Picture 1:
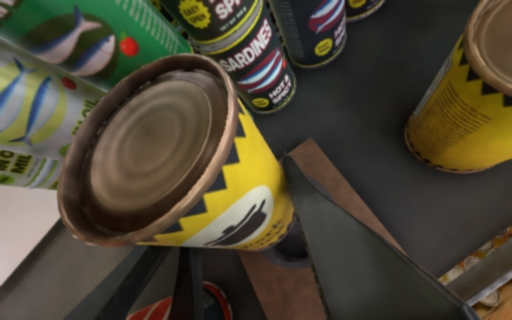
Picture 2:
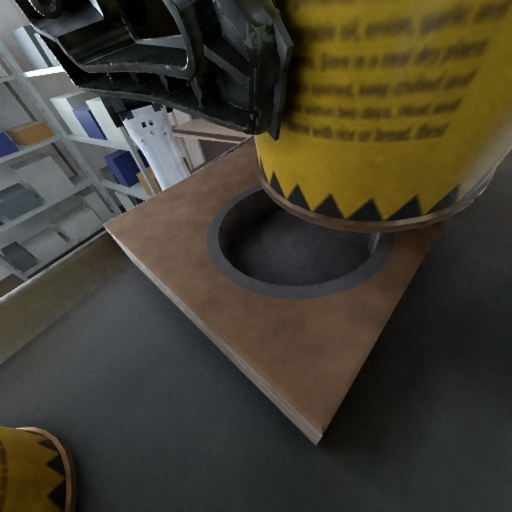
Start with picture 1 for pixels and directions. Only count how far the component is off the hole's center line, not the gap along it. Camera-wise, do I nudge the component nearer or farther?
nearer

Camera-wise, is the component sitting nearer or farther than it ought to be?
farther

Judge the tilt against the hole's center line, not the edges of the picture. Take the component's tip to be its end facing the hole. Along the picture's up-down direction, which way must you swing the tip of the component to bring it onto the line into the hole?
Upward

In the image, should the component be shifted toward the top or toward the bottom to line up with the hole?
Toward the bottom

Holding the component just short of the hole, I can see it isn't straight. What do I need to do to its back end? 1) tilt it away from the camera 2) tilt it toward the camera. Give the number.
1

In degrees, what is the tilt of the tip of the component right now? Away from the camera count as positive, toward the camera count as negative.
+4°
